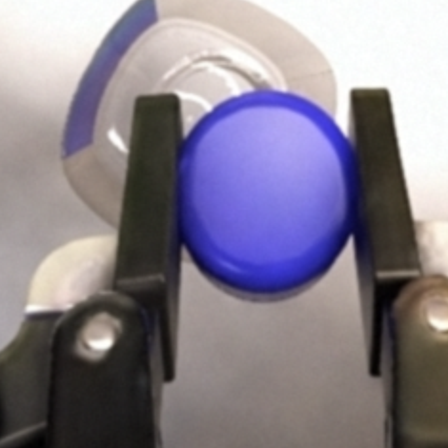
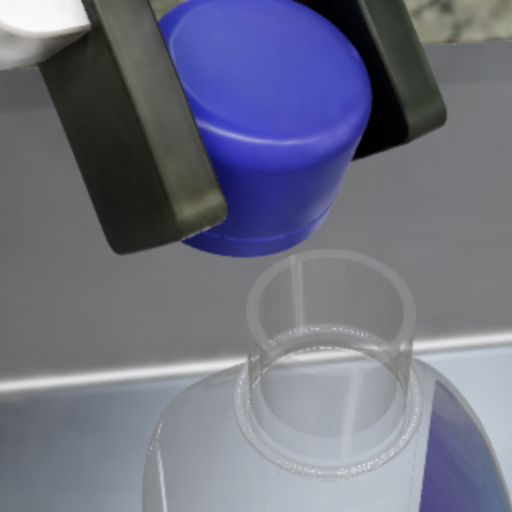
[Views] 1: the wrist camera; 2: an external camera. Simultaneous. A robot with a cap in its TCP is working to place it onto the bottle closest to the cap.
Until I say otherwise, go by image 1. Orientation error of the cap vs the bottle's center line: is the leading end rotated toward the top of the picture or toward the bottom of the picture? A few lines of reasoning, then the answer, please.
Leading end at (265,206)
20 mm back along its center line: (266,184)
If it were straight, that would be at (277,220)
The difference has a component of 35.2 px toward the top of the picture
At about 6.94 px/mm, that's 35.2 / 6.94 = 5.1 mm
Its back end leans asin(5.1 / 20) = 15° that way, so its leading end points toward the bottom of the picture
Answer: Down
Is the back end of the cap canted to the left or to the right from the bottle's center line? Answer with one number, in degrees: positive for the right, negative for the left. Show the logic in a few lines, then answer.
Leading end at (265,206)
20 mm back along its center line: (266,184)
If it were straight, that would be at (277,220)
The difference has a component of 10.7 px to the left
At about 6.36 px/mm, that's 10.7 / 6.36 = 1.7 mm
Its back end leans asin(1.7 / 20) = 5° that way, so its leading end points to the right
Answer: -5
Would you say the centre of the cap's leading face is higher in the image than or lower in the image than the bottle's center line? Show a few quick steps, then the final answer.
Leading end at (265,206), bottle at (217,120)
Gap along the axis ≈ 21.2 mm
Pushed straight on, it lands at (255,195)
Its miss has a component of 75.6 px toward the bottom of the picture
Scale that way ≈ 5.35 px/mm
Offset = 75.6 / 5.35 = 14.1 mm
Answer: Lower
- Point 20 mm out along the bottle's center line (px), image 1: (222,121)
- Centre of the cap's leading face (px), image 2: (230,170)
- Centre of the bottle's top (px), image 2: (331,309)
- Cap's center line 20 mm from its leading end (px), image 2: (259,72)
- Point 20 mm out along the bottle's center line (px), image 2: (336,210)
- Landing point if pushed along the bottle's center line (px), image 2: (234,275)
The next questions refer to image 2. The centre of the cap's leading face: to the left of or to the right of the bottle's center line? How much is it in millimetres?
Left, 14.6 mm
